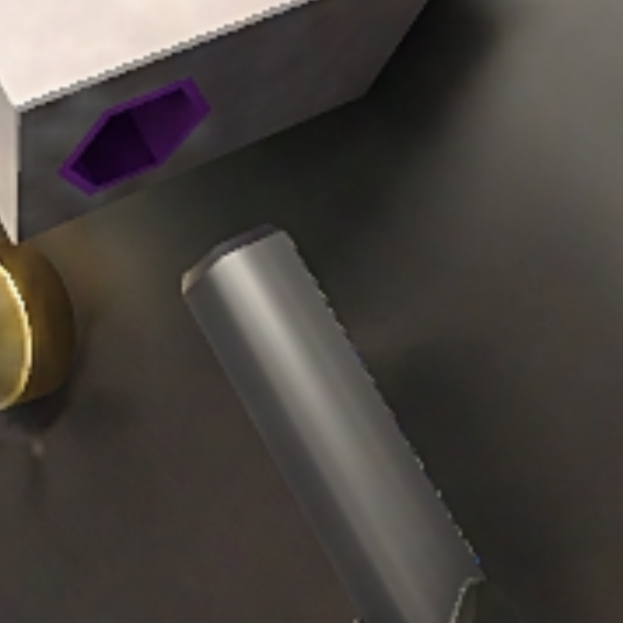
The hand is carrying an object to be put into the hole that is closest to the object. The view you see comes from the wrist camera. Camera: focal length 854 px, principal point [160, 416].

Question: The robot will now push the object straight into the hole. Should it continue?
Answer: No. Shift the object 3.2 mm left. Then guide it straight in.
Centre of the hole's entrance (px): [136, 140]
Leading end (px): [231, 254]
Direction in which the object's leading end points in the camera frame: [-0.47, -0.87, 0.14]
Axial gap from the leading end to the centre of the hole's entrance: 19.8 mm
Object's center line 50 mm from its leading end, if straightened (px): [434, 602]
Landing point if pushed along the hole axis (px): [156, 127]
